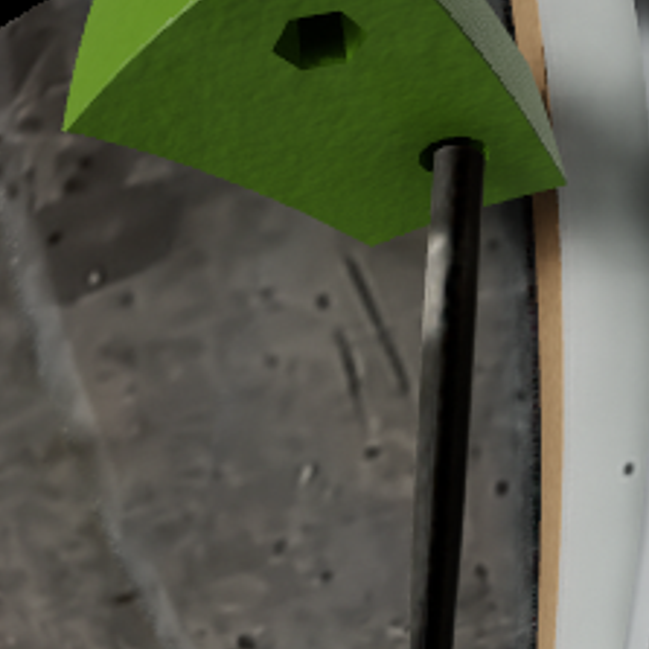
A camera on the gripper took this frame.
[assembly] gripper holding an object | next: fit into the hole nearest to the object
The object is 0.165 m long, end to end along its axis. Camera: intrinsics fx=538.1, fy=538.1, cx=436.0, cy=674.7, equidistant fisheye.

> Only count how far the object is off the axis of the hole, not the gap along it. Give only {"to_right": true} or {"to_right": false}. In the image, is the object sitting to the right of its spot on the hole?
{"to_right": true}
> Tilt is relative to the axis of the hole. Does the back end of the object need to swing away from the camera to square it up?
No
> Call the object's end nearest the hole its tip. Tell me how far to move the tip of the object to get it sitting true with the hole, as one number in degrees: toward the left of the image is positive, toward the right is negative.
12°
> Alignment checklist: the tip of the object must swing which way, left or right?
left
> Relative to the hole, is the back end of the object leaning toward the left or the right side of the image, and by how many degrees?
Toward the left side, 12 degrees
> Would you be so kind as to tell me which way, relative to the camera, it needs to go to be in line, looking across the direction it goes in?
Away from the camera
